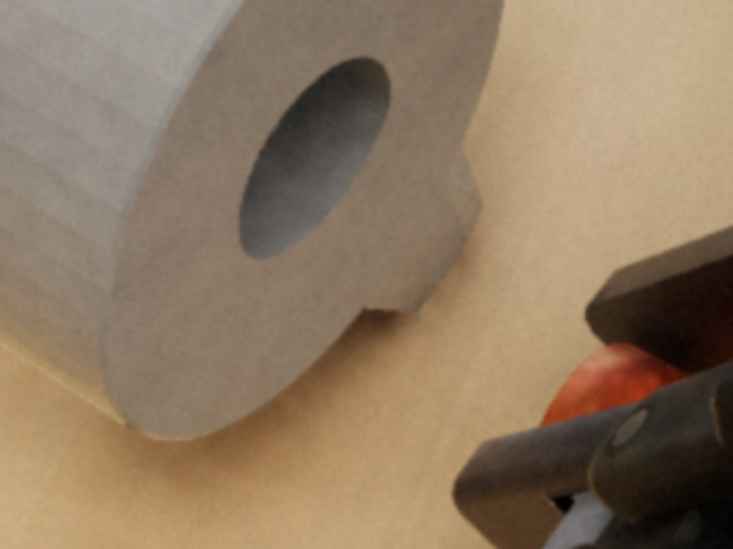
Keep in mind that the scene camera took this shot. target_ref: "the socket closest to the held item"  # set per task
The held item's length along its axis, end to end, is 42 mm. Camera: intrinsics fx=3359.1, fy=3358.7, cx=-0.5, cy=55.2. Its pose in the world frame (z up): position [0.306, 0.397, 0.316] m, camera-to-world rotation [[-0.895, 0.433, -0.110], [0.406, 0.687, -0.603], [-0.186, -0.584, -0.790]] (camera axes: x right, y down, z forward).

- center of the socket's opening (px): (316, 156)
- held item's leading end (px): (581, 425)
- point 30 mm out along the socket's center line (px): (570, 302)
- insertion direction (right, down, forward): [-0.75, -0.44, 0.50]
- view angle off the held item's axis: 67 degrees
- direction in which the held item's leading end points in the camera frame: [-0.73, -0.37, 0.57]
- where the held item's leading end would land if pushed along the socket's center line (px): (305, 260)

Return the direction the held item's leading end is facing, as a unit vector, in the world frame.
[0.43, -0.90, -0.10]

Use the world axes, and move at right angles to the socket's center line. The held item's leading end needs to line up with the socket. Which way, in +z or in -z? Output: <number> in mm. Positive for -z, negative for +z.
-13.4

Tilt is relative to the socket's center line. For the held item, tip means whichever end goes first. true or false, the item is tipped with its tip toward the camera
false

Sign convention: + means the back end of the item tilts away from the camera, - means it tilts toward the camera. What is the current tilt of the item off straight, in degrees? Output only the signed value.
-5

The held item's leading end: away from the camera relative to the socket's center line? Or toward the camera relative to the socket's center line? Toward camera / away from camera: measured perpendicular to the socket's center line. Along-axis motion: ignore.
away

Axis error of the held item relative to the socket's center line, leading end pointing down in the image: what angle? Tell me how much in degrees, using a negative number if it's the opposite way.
3

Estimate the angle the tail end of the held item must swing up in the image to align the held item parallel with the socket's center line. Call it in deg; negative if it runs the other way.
-3
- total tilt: 6 degrees
